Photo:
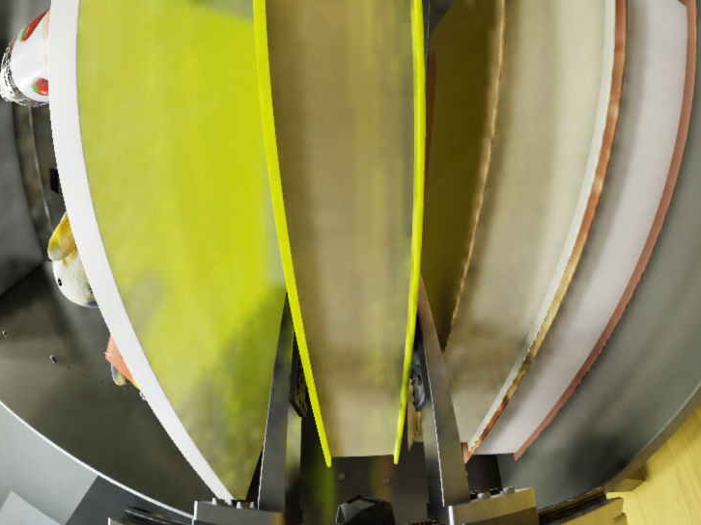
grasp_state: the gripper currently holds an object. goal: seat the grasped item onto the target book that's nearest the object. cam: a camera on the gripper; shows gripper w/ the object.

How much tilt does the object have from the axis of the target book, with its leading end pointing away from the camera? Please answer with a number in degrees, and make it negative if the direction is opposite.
5

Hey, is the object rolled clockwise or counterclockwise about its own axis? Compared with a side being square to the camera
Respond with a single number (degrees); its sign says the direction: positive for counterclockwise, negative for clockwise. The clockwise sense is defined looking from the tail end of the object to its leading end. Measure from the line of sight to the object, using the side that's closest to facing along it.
-18

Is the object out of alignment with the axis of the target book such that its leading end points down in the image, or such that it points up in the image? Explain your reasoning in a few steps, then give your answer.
Leading end at (387, 205)
30 mm back along its center line: (333, 207)
If it were straight, that would be at (333, 201)
The difference has a component of 6.3 px down in the image
At about 1.8 px/mm, that's 6.3 / 1.8 = 3.5 mm
Its tail end leans asin(3.5 / 30) = 7° that way, so its leading end points up in the image
Final answer: up

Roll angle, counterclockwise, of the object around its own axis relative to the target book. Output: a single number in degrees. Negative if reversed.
1

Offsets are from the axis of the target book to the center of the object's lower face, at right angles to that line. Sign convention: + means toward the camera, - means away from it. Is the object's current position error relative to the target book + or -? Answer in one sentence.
The error is +.

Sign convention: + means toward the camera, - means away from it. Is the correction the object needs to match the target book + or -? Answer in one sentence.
The correction is -.

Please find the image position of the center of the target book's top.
(431, 210)

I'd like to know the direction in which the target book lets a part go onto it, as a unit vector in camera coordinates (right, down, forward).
[0.99, 0.09, -0.07]

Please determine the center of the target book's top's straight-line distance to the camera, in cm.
19.0 cm

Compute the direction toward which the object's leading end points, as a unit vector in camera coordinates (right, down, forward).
[1.00, -0.05, -0.01]

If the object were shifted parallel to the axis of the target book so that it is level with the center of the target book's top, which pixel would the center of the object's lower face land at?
(434, 209)
